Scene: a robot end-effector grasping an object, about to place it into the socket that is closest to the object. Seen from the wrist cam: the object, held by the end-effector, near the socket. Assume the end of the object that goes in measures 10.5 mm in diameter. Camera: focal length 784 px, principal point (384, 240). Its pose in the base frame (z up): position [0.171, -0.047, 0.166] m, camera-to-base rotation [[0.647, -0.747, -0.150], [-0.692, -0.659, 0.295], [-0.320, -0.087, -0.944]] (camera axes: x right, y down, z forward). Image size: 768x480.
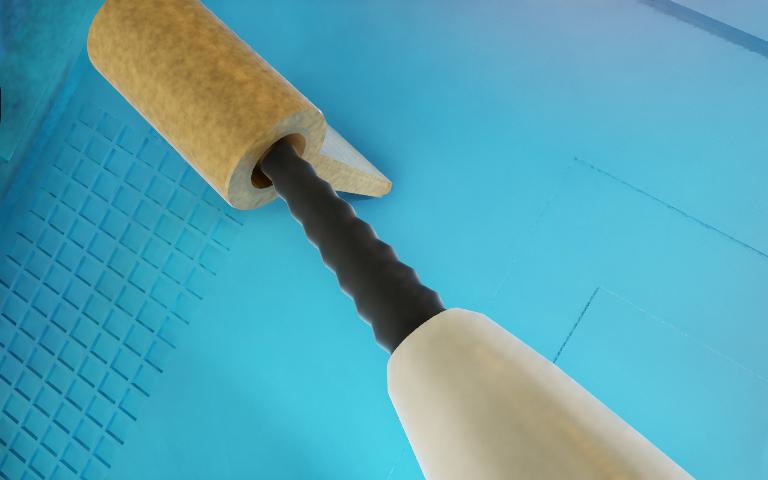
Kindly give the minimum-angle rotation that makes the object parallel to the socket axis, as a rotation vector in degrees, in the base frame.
[7, 0, 5]
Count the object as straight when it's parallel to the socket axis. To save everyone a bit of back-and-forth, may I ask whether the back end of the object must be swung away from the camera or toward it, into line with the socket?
Away
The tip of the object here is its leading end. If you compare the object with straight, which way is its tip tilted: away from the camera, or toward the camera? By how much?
Away from the camera, 6.4 degrees
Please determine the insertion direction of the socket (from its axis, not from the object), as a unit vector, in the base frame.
[0.00, 1.00, 0.00]
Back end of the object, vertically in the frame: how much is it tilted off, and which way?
5.9°, down
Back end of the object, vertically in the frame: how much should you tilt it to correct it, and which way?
5.9°, up
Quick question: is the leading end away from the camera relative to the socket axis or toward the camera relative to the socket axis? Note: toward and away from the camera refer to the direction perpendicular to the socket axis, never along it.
Toward
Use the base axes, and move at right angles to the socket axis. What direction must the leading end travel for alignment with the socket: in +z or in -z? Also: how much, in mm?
-z, 2.8 mm
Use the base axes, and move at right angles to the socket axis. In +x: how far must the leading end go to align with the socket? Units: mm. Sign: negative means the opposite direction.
-0.7
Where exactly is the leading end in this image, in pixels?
(278, 159)
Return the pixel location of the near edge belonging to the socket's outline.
(266, 149)
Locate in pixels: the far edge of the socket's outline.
(290, 172)
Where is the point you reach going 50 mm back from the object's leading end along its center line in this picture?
(480, 407)
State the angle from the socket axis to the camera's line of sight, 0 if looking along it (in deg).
63.4°
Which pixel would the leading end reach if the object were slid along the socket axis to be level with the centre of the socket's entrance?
(273, 154)
